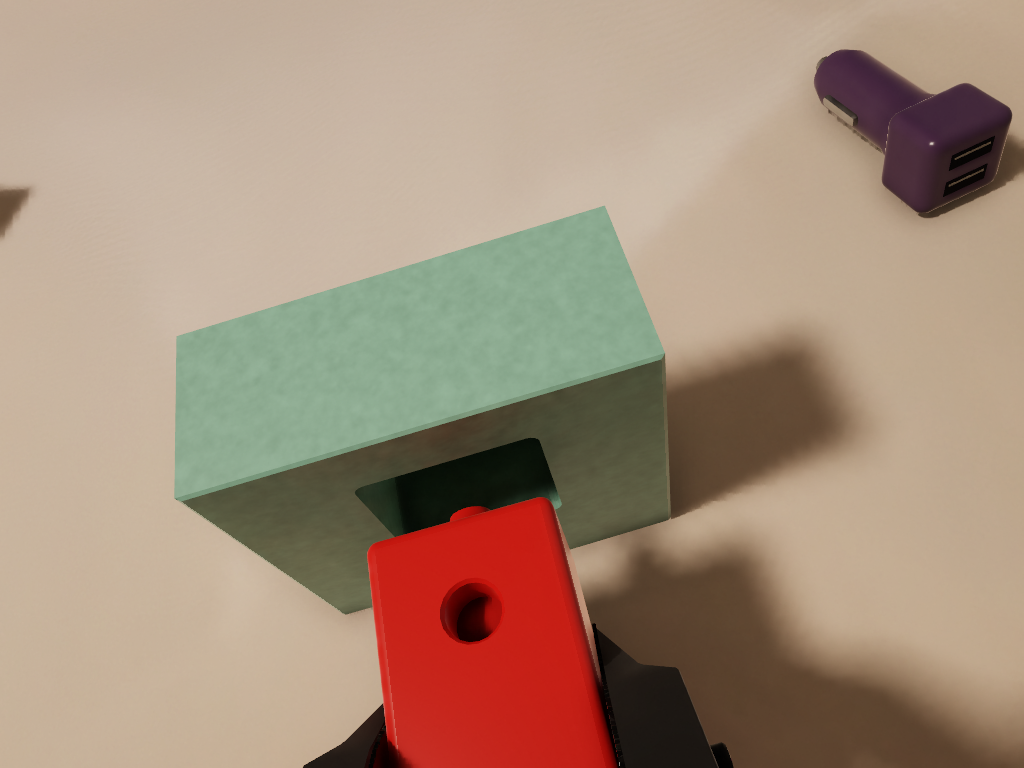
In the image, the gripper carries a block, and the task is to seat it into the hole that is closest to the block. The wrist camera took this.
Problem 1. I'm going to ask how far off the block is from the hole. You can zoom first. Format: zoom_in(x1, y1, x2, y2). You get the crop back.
zoom_in(300, 308, 760, 768)
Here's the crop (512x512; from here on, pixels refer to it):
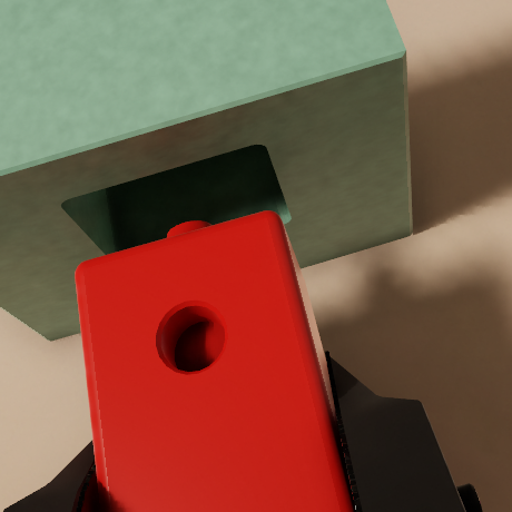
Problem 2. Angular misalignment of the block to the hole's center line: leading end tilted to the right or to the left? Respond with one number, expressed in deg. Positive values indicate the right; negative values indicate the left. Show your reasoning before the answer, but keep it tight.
Leading end at [188, 227]
30 mm back along its center line: [220, 391]
If it were straight, that would be at [223, 391]
The difference has a component of 2.7 px to the left
At about 6.1 px/mm, that's 2.7 / 6.1 = 0.4 mm
Its rear end leans asin(0.4 / 30) = 1° that way, so its leading end points to the right
So: 1
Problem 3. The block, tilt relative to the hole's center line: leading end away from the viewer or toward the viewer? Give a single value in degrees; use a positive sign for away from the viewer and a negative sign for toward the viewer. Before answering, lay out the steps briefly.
Leading end at [188, 227]
30 mm back along its center line: [220, 391]
If it were straight, that would be at [223, 391]
The difference has a component of 0.8 px toward the viewer
At about 1.5 px/mm, that's 0.8 / 1.5 = 0.5 mm
Its rear end leans asin(0.5 / 30) = 1° that way, so its leading end points away from the viewer
So: 1
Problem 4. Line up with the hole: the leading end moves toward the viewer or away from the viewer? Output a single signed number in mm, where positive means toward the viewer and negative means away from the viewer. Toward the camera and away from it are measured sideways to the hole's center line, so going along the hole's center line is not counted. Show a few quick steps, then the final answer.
Leading end at [188, 227], hole at [185, 213]
Gap along the axis ≈ 4.0 mm
Pushed straight in, it lands at [184, 207]
Its miss has a component of 5.6 px toward the viewer
Scale that way ≈ 2.28 px/mm
Offset = 5.6 / 2.28 = 2.5 mm
So: -2.5
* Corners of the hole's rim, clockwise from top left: [56, 202], [264, 141], [292, 222], [121, 271]
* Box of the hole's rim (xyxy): [56, 141, 292, 271]
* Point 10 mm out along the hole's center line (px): [195, 262]
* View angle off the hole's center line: 65 degrees
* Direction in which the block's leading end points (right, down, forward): [-0.20, -0.81, 0.55]
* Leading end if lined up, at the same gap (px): [189, 232]
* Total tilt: 1 degree
